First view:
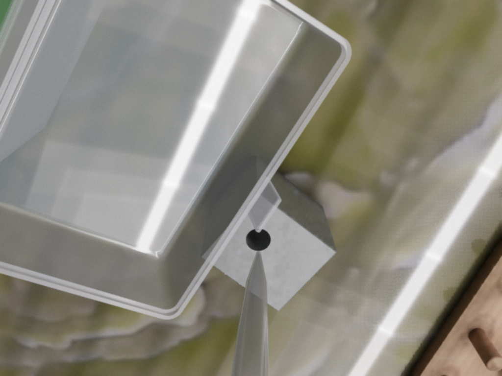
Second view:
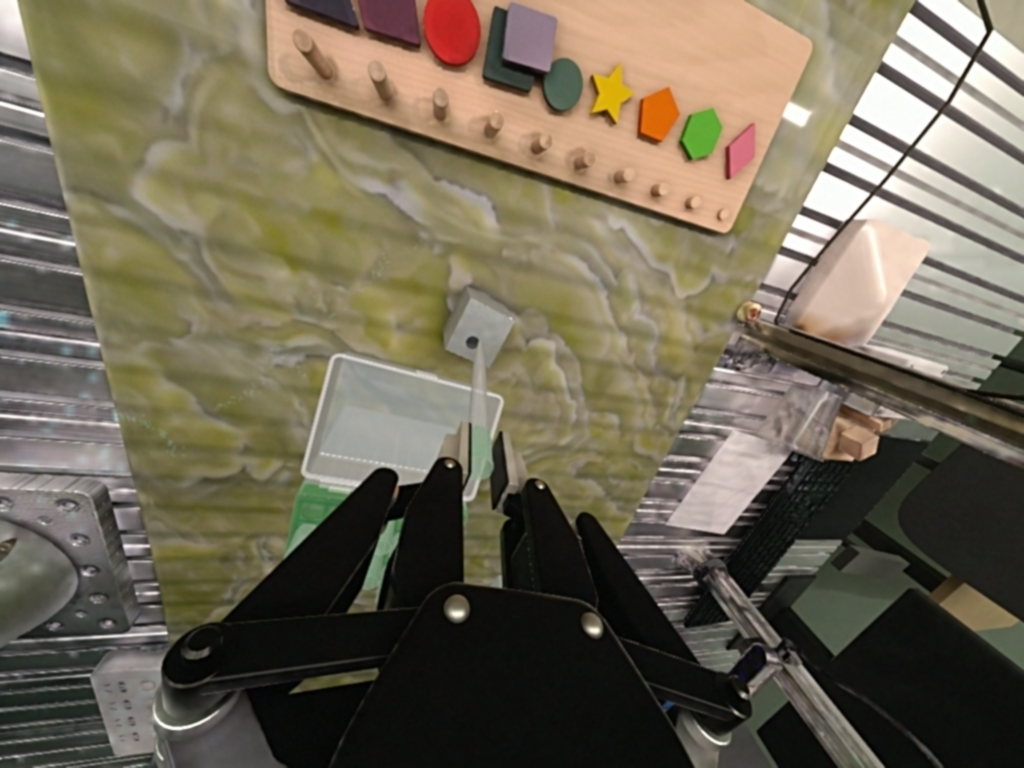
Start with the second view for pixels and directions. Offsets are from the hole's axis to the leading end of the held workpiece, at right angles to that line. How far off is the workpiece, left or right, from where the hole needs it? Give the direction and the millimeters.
6.1 mm right
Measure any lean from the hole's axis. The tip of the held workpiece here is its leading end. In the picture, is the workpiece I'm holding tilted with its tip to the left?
No
